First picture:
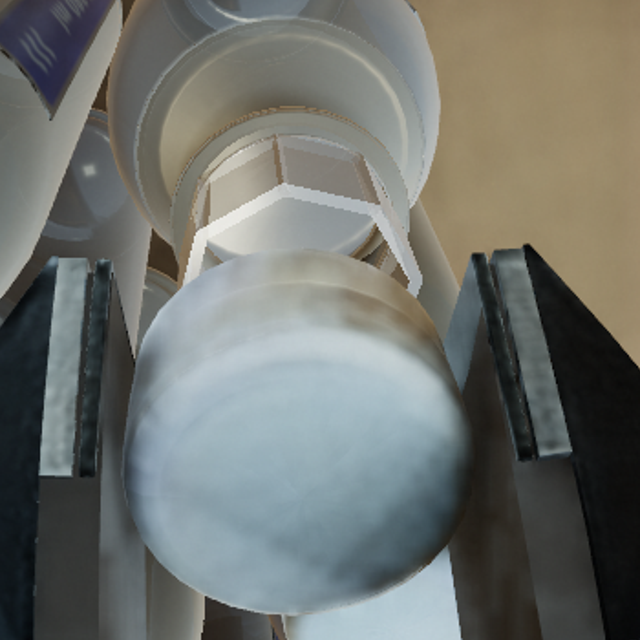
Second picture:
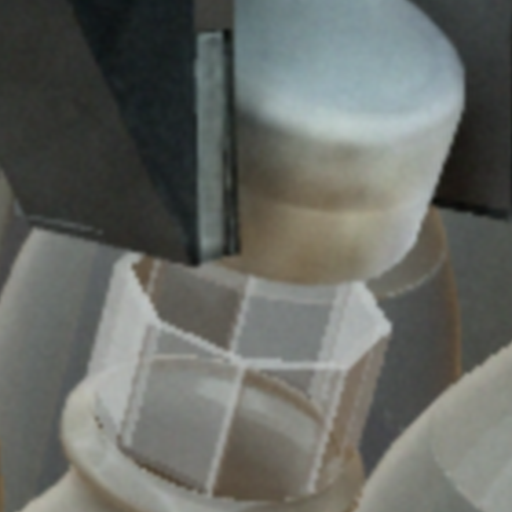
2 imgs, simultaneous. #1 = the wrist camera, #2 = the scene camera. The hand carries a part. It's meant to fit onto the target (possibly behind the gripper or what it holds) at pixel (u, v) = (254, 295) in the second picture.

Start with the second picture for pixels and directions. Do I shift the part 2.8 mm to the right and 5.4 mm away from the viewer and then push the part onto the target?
No. That move goes the wrong way. Swing the part's back end 4° to the left and 3° away from the viewer, pivoting on its leading end. Shift the part 2.8 mm to the right and 5.4 mm toward the viewer. Then slide it straight on.
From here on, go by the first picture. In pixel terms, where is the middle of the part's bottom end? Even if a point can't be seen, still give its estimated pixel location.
[291, 389]
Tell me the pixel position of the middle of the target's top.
[299, 297]
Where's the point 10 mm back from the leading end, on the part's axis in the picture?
[296, 445]
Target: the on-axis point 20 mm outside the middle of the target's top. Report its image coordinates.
[316, 411]
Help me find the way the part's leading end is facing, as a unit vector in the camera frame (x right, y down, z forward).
[-0.14, -0.47, 0.87]
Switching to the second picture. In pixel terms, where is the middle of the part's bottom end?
[254, 185]
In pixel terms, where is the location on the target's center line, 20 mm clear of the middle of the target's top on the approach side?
[304, 114]
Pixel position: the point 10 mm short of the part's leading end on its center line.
[285, 99]
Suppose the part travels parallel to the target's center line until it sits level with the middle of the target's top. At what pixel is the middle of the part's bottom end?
[233, 261]
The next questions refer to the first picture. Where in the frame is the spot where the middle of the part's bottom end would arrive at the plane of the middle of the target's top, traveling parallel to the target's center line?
[285, 343]
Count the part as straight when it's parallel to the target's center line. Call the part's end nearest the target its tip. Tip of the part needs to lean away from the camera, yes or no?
No
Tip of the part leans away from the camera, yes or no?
Yes
